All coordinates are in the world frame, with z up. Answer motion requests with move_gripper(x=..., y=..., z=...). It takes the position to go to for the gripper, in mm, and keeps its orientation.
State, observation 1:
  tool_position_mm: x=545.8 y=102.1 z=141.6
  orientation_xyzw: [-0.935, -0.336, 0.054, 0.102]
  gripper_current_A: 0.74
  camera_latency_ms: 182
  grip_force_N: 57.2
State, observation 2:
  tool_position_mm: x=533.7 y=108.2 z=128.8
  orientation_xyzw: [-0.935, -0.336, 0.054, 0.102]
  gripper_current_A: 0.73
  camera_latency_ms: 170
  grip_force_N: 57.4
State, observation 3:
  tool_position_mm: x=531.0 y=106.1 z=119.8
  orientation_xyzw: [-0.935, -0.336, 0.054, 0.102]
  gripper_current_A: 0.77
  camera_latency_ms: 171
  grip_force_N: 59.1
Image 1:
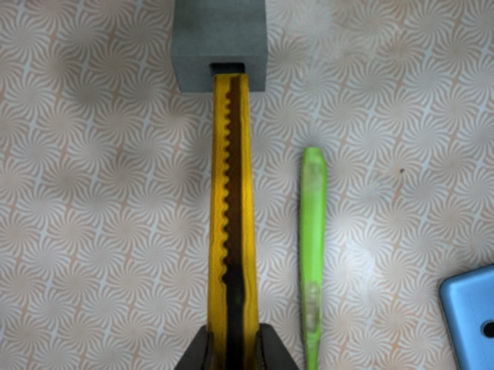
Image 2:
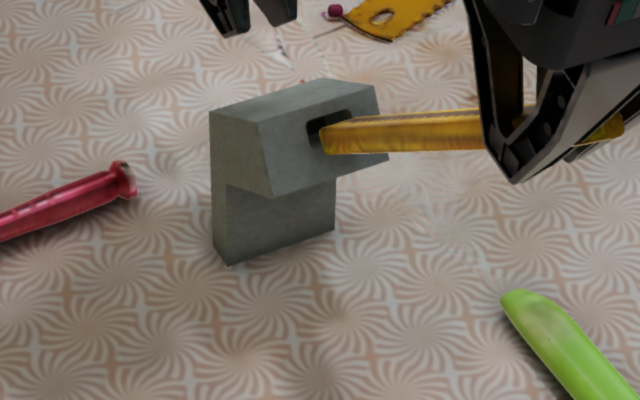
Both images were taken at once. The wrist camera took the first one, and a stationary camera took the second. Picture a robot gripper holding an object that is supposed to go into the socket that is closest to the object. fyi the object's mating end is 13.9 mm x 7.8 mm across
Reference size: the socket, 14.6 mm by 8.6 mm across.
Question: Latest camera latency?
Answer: 171 ms
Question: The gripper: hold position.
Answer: move_gripper(x=531.0, y=106.1, z=119.8)
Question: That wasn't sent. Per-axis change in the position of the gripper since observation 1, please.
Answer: x=-14.8 y=4.0 z=-21.8
